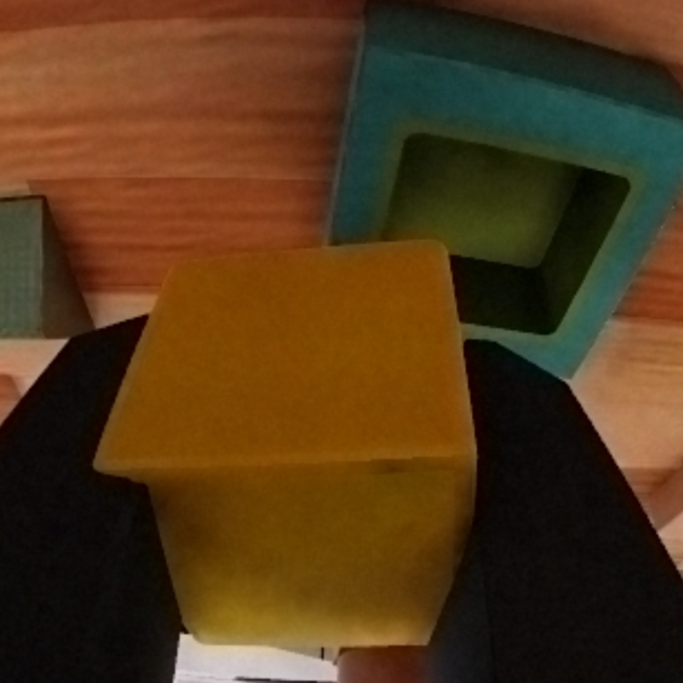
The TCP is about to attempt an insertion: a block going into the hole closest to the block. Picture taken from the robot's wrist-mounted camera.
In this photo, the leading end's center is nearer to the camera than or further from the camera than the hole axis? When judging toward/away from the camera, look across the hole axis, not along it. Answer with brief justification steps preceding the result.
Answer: Leading end at x=322, y=355, hole at x=492, y=246
Gap along the axis ≈ 27.7 mm
Pushed straight in, it lands at x=335, y=210
Its miss has a component of 43.8 px nearer to the camera
Scale that way ≈ 5.36 px/mm
Offset = 43.8 / 5.36 = 8.2 mm
Answer: Nearer
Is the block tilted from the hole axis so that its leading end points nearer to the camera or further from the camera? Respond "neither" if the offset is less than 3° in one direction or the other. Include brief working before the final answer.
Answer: If it were straight, the block would be seen about 49° from end-on
It's seen about 40° from end-on
Its rear end leans 49 - 40 = 9° nearer to the camera, so its leading end points further from the camera
Answer: Further
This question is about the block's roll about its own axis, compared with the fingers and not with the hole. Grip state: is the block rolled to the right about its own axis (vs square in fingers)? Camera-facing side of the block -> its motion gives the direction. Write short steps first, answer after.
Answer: Across its leading end, its midline runs from x=201, y=364 to x=449, y=347
Square in the fingers, that would run from x=197, y=346 to x=447, y=365
So it's rolled about 11° to the left
Answer: No
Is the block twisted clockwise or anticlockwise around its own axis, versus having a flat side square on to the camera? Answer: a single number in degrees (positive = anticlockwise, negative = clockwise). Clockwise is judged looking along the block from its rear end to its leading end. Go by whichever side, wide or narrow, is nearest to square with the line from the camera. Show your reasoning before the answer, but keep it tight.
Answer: Across its leading end, its midline runs from x=201, y=364 to x=449, y=347
Square to the camera, that would run from x=197, y=343 to x=447, y=368
So it's rolled about 12° anticlockwise
Answer: 12
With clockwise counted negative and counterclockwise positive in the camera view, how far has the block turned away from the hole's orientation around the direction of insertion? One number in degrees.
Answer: +16°
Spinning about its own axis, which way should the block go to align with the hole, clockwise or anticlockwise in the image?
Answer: It should go clockwise.
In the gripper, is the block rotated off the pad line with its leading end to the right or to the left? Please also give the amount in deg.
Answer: 1° right
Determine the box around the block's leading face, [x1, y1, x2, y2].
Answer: [167, 233, 451, 447]
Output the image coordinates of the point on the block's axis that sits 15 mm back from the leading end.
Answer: x=312, y=454
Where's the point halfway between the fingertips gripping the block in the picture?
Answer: x=315, y=402
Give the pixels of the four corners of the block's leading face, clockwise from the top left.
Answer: x=167, y=258, x=446, y=233, x=451, y=436, x=230, y=447
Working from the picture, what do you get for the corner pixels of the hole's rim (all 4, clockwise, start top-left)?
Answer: x=407, y=130, x=634, y=179, x=553, y=336, x=363, y=308
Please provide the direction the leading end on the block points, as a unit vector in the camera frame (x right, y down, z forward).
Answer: [0.03, -0.68, 0.73]
